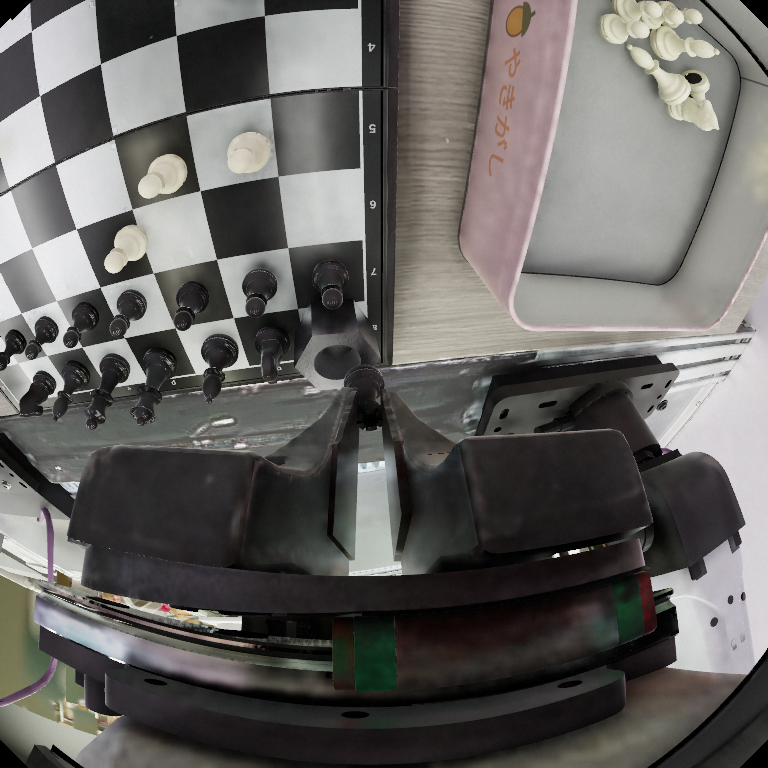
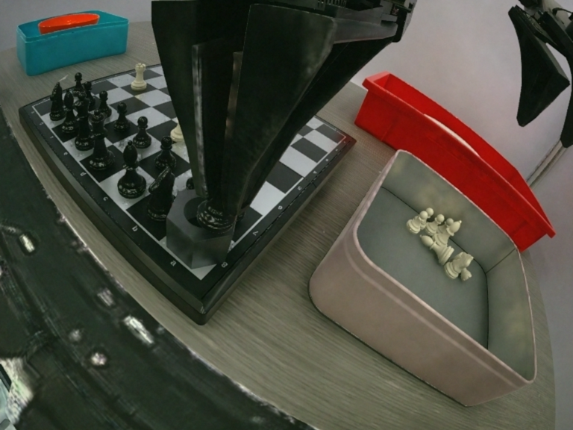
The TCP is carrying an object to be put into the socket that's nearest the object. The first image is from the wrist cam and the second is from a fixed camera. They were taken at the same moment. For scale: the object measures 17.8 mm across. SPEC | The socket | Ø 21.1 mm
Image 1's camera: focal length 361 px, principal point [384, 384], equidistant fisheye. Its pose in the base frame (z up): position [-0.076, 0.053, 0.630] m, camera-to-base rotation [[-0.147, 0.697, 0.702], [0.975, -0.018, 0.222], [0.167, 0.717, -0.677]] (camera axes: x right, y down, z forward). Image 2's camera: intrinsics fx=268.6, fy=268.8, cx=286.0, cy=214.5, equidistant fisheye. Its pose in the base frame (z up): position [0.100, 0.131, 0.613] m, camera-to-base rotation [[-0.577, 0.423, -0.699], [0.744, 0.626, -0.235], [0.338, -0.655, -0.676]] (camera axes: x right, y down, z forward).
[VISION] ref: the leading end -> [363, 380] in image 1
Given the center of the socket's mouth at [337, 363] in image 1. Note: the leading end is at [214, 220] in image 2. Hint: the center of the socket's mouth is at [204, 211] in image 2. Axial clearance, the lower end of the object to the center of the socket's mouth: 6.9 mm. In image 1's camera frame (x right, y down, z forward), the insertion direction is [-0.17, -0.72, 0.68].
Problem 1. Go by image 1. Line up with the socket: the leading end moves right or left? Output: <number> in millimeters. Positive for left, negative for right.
10.3

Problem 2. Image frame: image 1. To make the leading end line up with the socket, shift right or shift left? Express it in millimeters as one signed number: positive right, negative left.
-10.3

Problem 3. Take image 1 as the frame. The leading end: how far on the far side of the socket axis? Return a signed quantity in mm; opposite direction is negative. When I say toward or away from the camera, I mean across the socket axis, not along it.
6.1

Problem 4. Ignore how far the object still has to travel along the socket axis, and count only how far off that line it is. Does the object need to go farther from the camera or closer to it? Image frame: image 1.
Closer to the camera, by 6.1 mm.
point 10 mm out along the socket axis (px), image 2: [206, 197]
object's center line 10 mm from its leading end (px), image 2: [220, 203]
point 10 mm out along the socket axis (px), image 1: [339, 379]
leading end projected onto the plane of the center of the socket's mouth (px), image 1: [361, 369]
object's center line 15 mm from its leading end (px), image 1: [367, 401]
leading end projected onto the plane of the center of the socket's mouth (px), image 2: [212, 229]
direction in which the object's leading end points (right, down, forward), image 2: [-0.40, 0.75, 0.53]

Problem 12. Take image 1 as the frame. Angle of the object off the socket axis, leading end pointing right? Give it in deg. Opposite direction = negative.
0

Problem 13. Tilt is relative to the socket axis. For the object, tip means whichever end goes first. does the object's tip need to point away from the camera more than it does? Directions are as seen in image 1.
no
